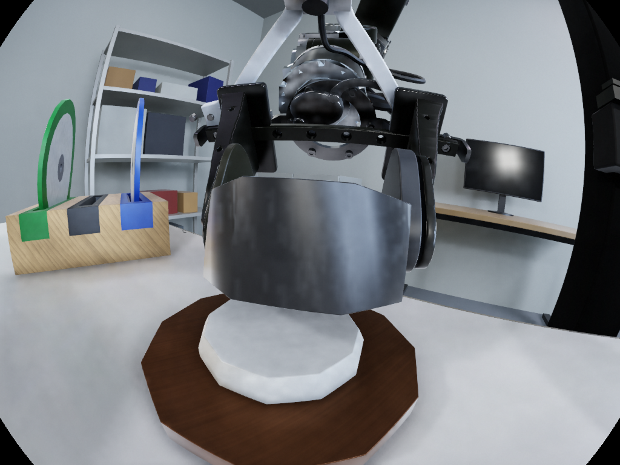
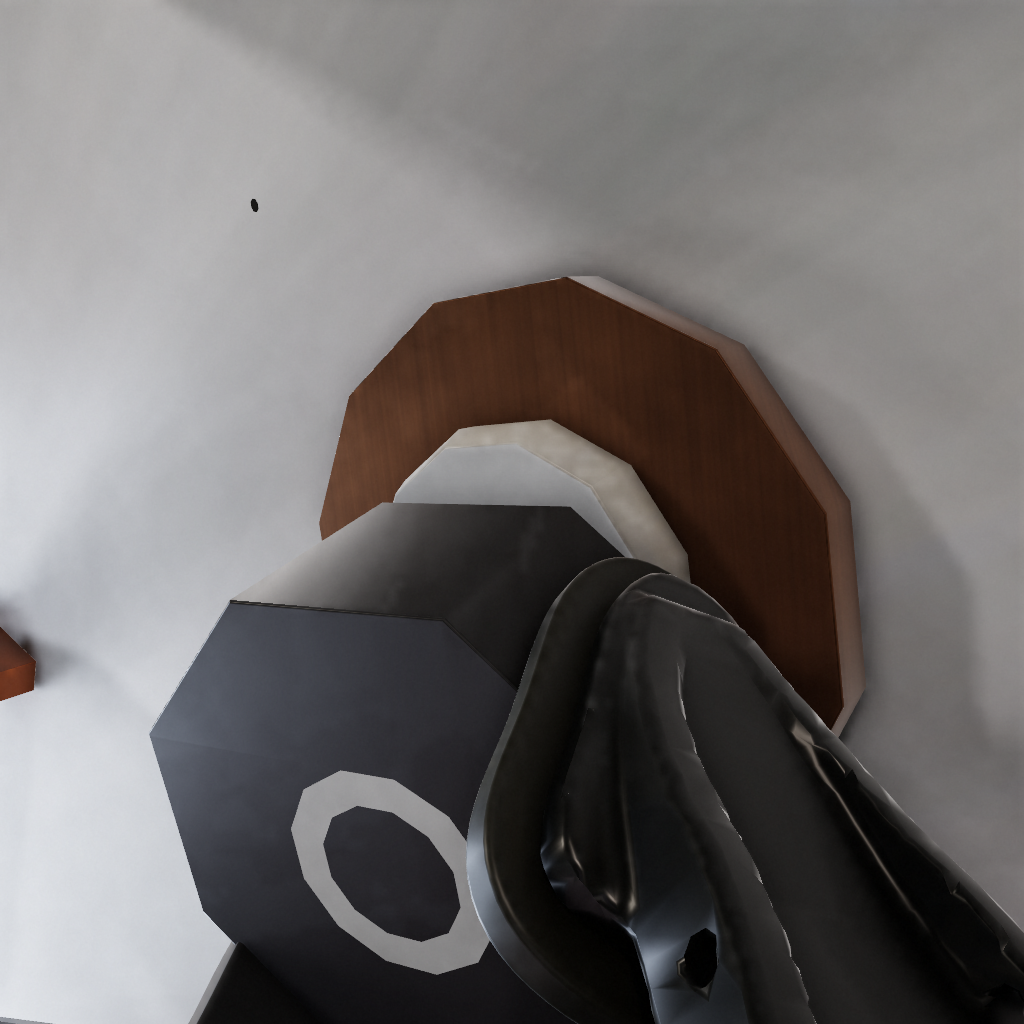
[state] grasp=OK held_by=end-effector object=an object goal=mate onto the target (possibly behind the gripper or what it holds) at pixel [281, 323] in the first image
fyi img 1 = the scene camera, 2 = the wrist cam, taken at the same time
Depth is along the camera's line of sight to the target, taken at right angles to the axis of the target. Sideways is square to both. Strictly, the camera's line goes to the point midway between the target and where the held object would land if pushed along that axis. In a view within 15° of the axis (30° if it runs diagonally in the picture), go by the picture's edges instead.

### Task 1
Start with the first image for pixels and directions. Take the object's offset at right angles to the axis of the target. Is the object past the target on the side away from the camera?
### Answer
Yes
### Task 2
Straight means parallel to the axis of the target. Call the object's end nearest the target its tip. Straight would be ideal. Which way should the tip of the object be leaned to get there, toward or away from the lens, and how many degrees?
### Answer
Away from the lens, 13°
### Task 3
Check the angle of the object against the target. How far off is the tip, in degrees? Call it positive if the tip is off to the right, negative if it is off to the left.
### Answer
-3°
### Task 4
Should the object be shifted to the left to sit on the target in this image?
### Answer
Yes
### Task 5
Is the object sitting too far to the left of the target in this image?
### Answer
No
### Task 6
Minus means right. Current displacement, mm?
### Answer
-6 mm
